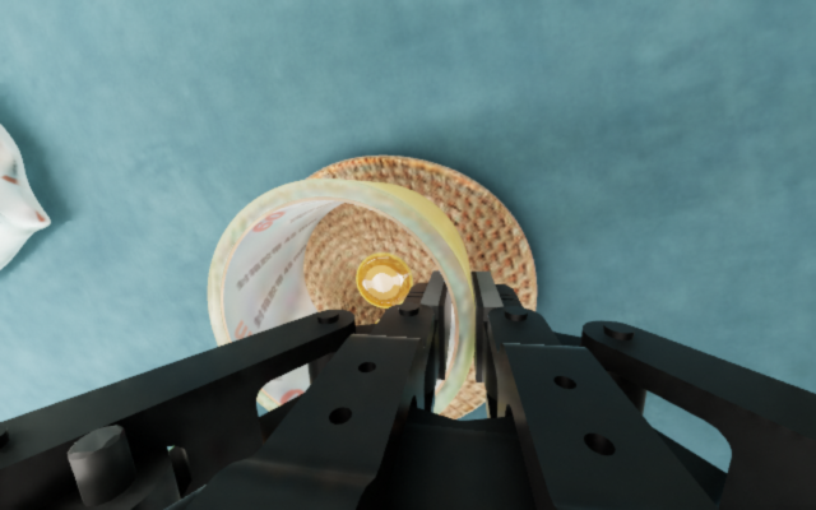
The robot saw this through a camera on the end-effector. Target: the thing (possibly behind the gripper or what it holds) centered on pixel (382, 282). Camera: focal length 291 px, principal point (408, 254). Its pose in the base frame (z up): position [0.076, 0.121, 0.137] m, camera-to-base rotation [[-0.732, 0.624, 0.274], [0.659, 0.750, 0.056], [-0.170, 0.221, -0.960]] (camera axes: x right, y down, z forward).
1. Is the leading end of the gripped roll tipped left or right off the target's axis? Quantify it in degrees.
0°
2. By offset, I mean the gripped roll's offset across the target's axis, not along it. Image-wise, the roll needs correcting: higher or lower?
Lower
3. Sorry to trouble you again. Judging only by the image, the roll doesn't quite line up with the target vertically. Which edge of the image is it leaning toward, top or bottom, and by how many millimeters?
Top, 5 mm
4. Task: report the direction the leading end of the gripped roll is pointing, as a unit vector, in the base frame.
[0.00, 0.00, -1.00]
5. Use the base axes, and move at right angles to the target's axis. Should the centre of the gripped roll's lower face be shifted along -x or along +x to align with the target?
+x
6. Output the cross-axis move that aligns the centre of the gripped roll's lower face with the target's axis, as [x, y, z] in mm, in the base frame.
[2.8, 4.6, 0.0]
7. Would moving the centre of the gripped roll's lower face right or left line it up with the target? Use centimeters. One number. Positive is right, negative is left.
+0.1
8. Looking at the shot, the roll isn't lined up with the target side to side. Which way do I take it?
Right
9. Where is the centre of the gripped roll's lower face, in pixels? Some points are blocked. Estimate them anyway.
(376, 276)
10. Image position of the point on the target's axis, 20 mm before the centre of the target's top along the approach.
(370, 296)
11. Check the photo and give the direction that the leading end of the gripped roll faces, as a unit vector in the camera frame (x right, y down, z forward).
[0.17, -0.22, 0.96]
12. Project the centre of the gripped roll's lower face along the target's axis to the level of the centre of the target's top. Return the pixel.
(380, 272)
